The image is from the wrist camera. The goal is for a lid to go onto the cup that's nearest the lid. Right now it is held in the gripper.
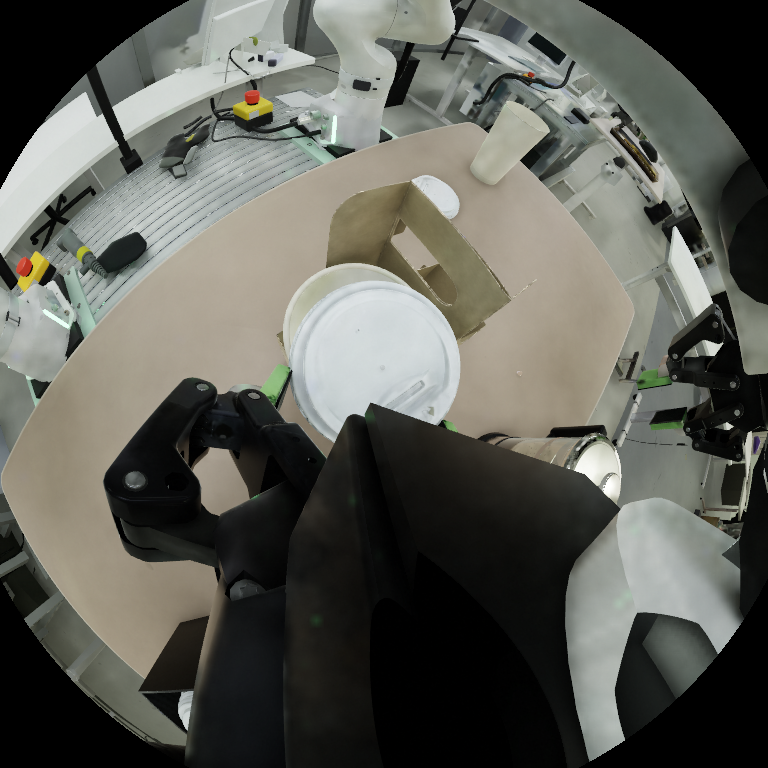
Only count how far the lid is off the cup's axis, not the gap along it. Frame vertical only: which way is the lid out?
Toward the bottom
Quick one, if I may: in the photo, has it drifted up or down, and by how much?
Down, 23.9 mm
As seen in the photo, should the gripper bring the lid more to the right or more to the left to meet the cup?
It should bring it more to the left.
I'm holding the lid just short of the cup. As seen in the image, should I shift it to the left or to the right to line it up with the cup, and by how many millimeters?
To the left, 7.3 mm
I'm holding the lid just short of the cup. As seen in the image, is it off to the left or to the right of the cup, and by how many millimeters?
To the right, 7.3 mm
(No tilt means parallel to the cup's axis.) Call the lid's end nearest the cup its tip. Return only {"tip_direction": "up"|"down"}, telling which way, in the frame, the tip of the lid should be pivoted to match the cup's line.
{"tip_direction": "down"}
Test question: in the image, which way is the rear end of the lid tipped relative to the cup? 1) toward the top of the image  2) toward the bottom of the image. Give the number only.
2
